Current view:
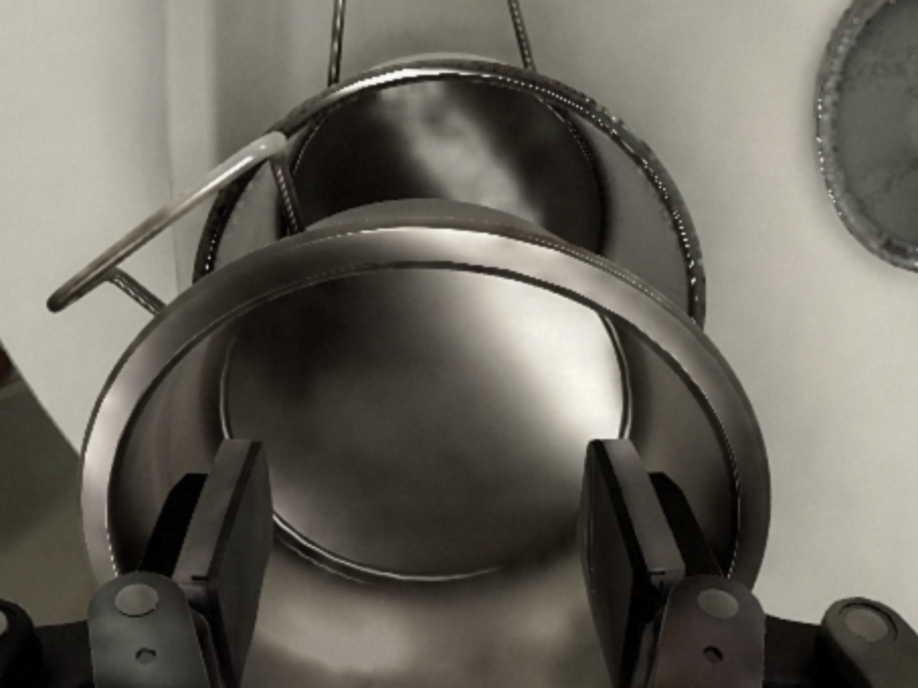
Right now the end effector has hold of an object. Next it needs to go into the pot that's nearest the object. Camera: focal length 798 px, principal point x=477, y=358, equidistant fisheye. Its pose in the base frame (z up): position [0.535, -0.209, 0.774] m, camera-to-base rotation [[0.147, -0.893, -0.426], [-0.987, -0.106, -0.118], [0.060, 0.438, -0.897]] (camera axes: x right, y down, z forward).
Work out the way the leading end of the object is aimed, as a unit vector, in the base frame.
[-0.01, -0.01, -1.00]

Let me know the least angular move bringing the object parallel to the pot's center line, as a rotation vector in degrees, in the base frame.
[0, -1, 0]

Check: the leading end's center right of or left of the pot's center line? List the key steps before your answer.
Leading end at x=424, y=418, pot at x=449, y=330
Gap along the axis ≈ 2.8 mm
Pushed straight in, it lands at x=424, y=410
Its miss has a component of 27.5 px left
Scale that way ≈ 5.39 px/mm
Offset = 27.5 / 5.39 = 5.1 mm
=> left

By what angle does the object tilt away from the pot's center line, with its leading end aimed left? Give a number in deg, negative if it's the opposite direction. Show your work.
Leading end at x=424, y=418
50 mm back along its center line: x=424, y=601
If it were straight, that would be at x=426, y=604
The difference has a component of 2.1 px left
At about 7.43 px/mm, that's 2.1 / 7.43 = 0.3 mm
Its tail end leans asin(0.3 / 50) = 0° that way
=> 0

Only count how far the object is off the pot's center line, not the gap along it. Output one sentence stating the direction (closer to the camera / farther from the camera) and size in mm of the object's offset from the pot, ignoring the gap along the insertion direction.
The object is 16.4 mm farther from the camera.

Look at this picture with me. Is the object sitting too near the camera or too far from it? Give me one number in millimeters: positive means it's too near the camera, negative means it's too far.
-16.4 mm

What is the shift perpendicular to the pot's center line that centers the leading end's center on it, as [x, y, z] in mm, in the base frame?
[17.0, -2.5, 0.0]

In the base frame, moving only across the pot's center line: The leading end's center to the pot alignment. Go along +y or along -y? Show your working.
Move right ≈ 5.1 mm, along [0.15, -0.99, 0.00]
Move farther from the camera ≈ -16.4 mm, along [-0.99, -0.15, 0.00]
y: 5.1 × -0.99 + -16.4 × -0.15 = -2.6 mm
=> -y
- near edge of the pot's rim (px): x=444, y=78
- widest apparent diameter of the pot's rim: 481 px
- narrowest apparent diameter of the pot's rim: 443 px
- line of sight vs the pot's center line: 24 degrees
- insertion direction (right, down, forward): [-0.06, -0.44, 0.90]
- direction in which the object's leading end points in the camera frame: [-0.05, -0.43, 0.90]
